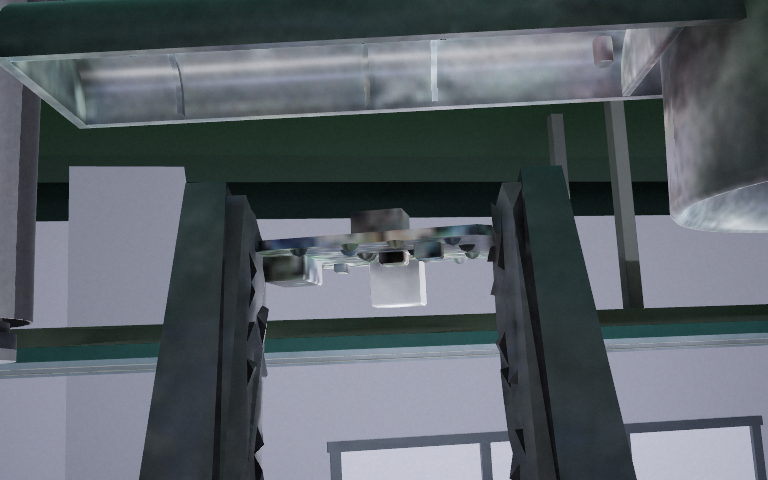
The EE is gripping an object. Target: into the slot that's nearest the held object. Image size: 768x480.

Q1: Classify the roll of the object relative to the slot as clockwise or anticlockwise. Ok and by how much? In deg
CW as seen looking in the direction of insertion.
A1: Anticlockwise, 9.6°
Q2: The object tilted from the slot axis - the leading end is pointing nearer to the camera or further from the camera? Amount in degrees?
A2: Nearer, 1.3°
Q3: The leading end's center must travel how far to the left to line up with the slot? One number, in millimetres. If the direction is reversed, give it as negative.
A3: 3
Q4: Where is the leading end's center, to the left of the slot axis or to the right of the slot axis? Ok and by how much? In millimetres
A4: Right, 3 mm
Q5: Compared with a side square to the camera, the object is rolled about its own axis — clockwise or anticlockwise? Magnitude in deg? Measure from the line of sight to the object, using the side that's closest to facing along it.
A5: Anticlockwise, 10.4°
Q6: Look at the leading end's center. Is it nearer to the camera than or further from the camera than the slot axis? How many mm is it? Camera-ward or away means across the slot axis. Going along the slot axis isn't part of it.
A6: Nearer, 22 mm
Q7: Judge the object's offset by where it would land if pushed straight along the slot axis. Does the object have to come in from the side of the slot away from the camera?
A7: No
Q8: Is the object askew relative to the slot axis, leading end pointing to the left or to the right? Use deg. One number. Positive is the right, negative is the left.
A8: 0.0
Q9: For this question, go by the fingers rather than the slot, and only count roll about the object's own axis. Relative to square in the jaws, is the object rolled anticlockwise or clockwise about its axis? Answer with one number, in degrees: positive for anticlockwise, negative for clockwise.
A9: 9.7
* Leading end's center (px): x=380, y=214
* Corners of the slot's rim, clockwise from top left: x=9, y=61, x=677, y=26, x=623, y=96, x=85, y=125
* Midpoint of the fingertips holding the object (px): x=376, y=217
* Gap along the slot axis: 25 mm
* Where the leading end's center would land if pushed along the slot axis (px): x=370, y=17
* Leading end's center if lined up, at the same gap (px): x=355, y=245
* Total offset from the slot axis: 22 mm
